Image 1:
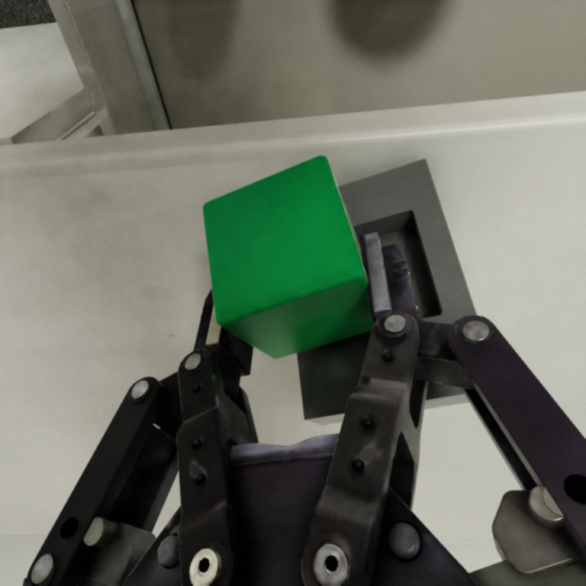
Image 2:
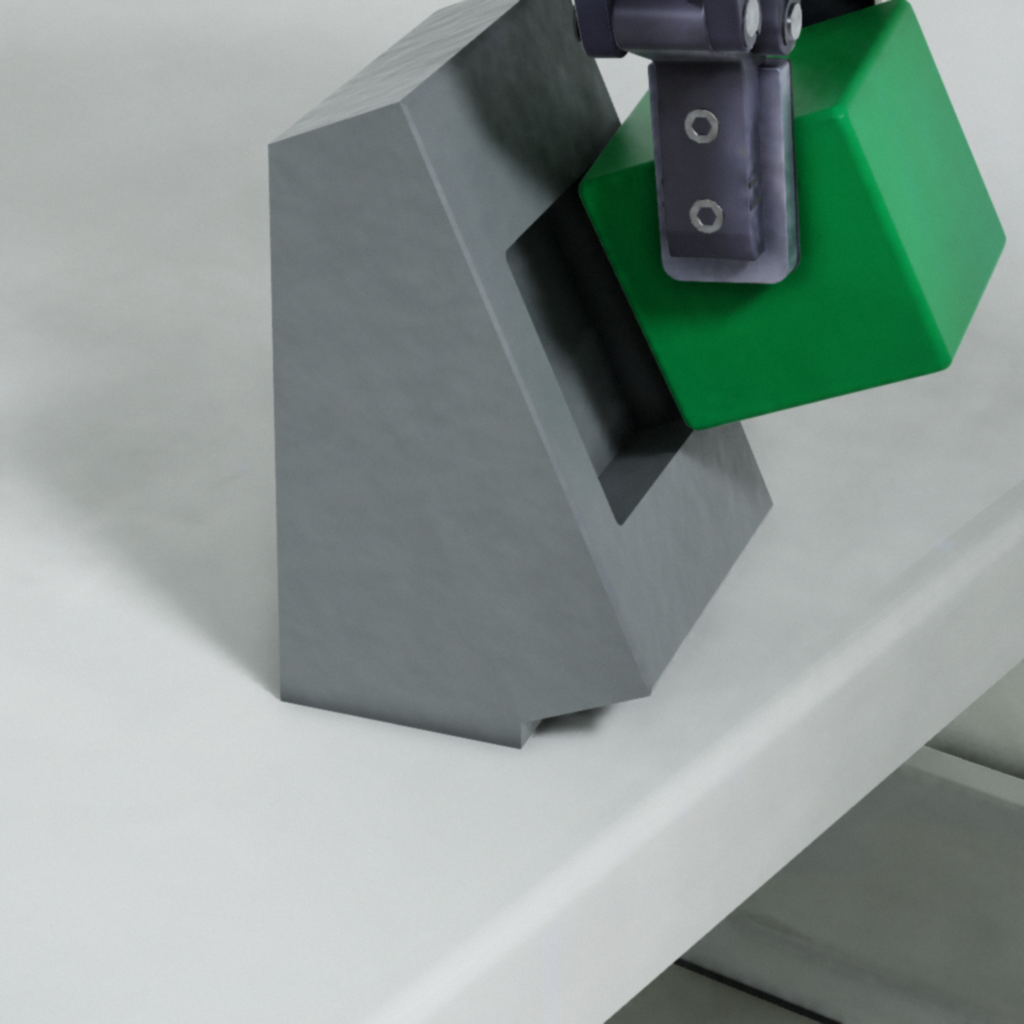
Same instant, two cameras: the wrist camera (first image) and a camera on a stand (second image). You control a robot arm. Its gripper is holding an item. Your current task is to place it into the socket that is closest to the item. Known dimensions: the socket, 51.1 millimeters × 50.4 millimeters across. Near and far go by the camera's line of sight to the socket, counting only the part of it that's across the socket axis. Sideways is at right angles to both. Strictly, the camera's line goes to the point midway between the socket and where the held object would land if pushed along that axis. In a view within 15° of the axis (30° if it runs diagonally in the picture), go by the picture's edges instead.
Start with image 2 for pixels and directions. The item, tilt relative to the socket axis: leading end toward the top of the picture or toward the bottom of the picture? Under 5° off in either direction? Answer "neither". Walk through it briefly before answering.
Leading end at [671, 251]
30 mm back along its center line: [824, 208]
If it were straight, that would be at [825, 207]
The difference has a component of 0.7 px toward the bottom of the picture
At about 5.85 px/mm, that's 0.7 / 5.85 = 0.1 mm
Its back end leans asin(0.1 / 30) = 0° that way
Answer: neither

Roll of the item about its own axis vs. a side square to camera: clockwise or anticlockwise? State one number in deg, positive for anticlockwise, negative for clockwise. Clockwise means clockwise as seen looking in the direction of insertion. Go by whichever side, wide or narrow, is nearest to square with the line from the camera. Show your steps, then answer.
Across its leading end, its midline runs from [615, 127] to [725, 371]
Square to the camera, that would run from [633, 114] to [708, 387]
So it's rolled about 21° anticlockwise
Answer: 21

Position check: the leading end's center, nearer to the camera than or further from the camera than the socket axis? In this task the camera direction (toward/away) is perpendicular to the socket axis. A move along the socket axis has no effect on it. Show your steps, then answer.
Image 2: leading end at [671, 251], socket at [611, 335]
Image 1: leading end at [314, 291], socket at [368, 273]
Let g be the gap along the axis, d the offset away from image 2's camera, and s the offset downward in image 2
s ≈ -11.3 mm
In image 2 it looks 14.0 mm out along the axis: 0.9 g + 0.43 d = 14.0
In image 1 it looks -24.0 mm across the axis (right is positive): -0.9 d + 0.44 s = -24.0
Solving: g = 5.5 mm, d = 21.1 mm
Answer: Further

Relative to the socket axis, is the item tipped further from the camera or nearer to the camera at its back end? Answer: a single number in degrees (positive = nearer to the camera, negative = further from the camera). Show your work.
If it were straight, the item would be seen about 66° from end-on
It's seen about 65° from end-on
Its back end leans 66 - 65 = 1° nearer to the camera, so its leading end points further from the camera
Answer: 1

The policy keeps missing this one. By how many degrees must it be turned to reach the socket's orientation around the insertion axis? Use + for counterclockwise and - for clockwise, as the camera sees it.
-5°

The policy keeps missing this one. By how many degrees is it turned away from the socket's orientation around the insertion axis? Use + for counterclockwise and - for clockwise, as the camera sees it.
5°

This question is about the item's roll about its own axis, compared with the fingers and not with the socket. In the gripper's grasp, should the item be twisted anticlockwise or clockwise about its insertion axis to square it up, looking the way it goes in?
Clockwise

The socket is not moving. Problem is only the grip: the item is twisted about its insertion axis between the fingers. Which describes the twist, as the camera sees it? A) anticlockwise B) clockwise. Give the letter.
A

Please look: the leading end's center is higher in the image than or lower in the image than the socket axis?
Higher

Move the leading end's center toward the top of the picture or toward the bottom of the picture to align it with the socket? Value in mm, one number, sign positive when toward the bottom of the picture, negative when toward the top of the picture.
11.3
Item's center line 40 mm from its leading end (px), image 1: [282, 248]
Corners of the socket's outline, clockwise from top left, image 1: [306, 239], [412, 208], [443, 314], [320, 340]
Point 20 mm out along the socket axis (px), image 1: [358, 252]
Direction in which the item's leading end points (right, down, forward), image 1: [0.33, 0.38, 0.87]
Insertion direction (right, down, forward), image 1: [0.35, 0.37, 0.86]
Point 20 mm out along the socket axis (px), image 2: [715, 307]
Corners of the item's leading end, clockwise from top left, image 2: [655, 70], [761, 308], [687, 438], [571, 187]
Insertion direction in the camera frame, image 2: [-0.86, 0.21, 0.47]
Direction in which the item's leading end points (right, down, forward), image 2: [-0.85, 0.21, 0.48]
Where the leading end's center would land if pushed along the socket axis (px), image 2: [643, 259]
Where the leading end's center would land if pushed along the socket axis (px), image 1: [318, 296]
